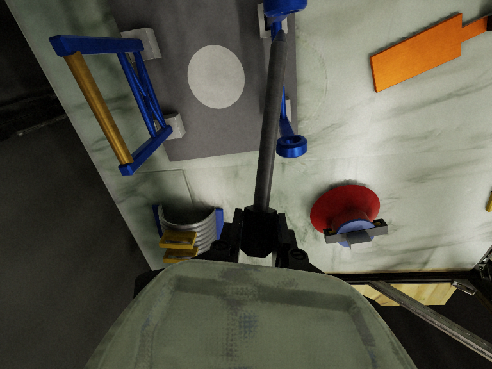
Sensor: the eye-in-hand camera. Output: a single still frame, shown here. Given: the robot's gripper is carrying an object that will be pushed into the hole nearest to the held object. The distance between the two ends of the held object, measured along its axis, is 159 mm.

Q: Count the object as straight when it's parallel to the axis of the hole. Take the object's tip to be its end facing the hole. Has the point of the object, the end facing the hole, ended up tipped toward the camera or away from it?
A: Away from it
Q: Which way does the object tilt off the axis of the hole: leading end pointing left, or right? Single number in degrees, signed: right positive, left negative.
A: 10
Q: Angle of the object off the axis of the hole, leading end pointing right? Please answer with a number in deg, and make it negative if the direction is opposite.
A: 10
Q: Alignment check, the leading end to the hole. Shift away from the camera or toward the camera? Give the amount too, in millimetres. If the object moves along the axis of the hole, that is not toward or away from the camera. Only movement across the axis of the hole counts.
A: Hard to tell from this view: probably between 15.0 mm toward and 12.0 mm away. I'd look again from closer, or from another side.
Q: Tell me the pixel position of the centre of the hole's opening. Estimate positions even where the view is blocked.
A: (285, 13)
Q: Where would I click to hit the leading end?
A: (281, 31)
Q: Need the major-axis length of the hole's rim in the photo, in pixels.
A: 26 px
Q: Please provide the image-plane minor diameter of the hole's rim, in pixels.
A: 2 px
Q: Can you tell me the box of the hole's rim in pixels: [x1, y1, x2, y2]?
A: [272, 10, 298, 16]
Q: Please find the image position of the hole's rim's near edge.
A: (285, 12)
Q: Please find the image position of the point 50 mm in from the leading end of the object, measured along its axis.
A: (272, 106)
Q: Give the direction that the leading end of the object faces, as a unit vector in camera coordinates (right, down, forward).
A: [0.10, -0.99, -0.14]
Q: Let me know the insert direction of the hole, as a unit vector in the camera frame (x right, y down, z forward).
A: [-0.15, -0.83, -0.54]
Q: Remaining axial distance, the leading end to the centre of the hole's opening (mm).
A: 9.0 mm
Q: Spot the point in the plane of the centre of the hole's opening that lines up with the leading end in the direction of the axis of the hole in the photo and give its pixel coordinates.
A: (280, 14)
